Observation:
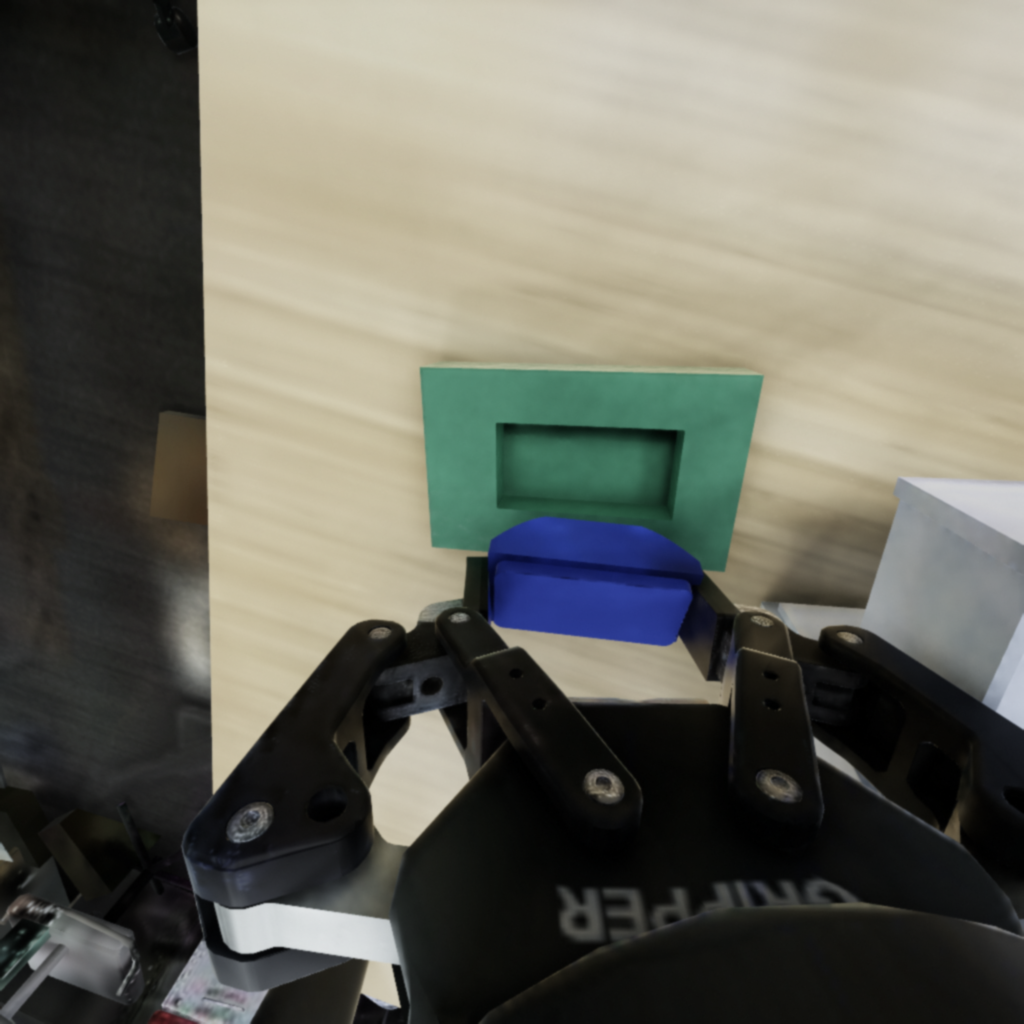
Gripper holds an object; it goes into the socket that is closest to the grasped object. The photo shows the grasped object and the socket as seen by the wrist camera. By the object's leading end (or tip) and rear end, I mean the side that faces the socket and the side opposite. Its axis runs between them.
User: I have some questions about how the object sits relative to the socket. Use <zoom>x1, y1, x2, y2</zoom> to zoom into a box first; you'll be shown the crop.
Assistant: <zoom>370, 330, 780, 740</zoom>
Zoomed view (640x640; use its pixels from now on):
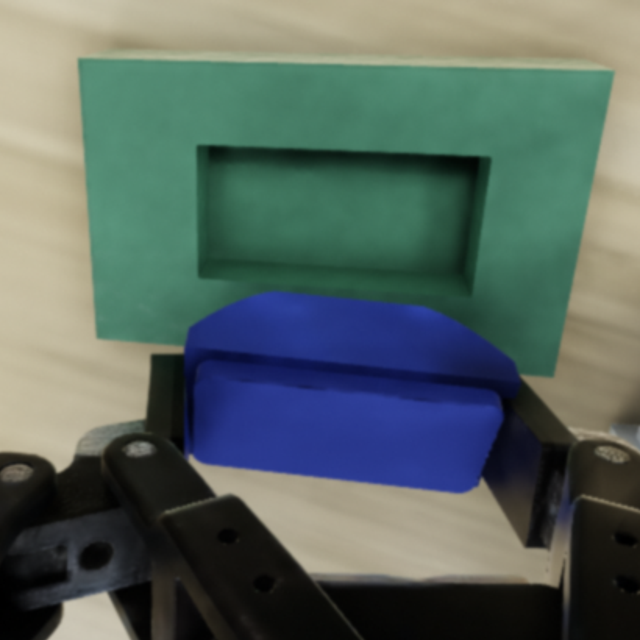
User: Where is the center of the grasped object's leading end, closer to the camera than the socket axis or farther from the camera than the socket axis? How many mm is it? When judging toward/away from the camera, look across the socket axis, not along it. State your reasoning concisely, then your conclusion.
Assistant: Leading end at (337, 354), socket at (335, 221)
Gap along the axis ≈ 14.9 mm
Pushed straight in, it lands at (339, 325)
Its miss has a component of 103.2 px farther from the camera
Scale that way ≈ 3.95 px/mm
Offset = 103.2 / 3.95 = 26.1 mm
Final answer: farther, 26.1 mm
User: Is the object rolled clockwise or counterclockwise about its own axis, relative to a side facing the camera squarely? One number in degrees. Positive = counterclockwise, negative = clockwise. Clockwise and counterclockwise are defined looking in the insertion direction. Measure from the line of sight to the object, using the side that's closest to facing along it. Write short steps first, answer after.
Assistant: Across its leading end, its midline runs from (252, 344) to (423, 363)
Square to the camera, that would run from (252, 354) to (425, 353)
So it's rolled about 9° clockwise
Final answer: -9
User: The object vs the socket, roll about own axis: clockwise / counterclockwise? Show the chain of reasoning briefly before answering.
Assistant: Across its leading end, its midline runs from (252, 344) to (423, 363)
Matched to the socket, that would run from (252, 349) to (424, 358)
So it's rolled about 5° clockwise
Final answer: clockwise
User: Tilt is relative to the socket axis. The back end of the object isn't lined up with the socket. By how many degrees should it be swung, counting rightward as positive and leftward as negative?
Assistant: -4°
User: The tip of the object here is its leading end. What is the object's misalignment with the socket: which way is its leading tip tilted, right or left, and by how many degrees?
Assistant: Left, 4 degrees
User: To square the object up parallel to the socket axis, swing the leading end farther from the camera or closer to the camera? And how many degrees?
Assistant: farther, 16°
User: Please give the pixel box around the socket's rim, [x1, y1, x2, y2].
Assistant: [196, 144, 492, 297]
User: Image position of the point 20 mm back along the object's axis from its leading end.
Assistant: (339, 422)
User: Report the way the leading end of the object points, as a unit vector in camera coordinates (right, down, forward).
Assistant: [0.10, -0.62, 0.78]
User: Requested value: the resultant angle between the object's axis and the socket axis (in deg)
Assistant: 16°
